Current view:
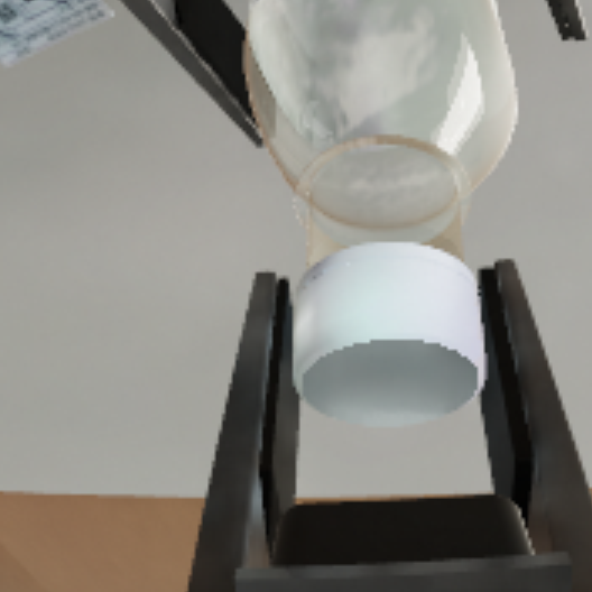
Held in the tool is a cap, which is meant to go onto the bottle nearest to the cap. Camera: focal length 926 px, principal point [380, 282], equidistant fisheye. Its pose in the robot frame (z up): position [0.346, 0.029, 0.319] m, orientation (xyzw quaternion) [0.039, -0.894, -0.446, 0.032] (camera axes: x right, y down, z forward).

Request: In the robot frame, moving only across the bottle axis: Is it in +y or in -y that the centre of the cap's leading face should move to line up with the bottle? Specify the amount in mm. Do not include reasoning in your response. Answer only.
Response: 0 mm

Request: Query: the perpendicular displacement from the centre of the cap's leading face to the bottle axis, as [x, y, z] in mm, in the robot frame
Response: [0.0, 0.1, 0.0]

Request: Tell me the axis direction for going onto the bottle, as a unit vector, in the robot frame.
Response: [0.00, 0.00, -1.00]

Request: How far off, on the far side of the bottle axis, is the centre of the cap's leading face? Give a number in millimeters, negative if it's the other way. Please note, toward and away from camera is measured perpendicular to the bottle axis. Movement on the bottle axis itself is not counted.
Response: 0

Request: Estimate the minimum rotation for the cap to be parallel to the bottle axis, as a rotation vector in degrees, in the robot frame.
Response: [1, 1, 0]

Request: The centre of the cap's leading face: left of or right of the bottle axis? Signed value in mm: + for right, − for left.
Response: 0
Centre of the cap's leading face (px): [386, 298]
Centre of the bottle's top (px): [385, 272]
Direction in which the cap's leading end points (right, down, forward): [-0.03, -0.81, 0.58]
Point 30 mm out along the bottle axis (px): [389, 398]

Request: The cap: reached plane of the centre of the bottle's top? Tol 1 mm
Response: No
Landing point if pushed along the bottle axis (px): [385, 272]
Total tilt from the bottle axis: 1 degree
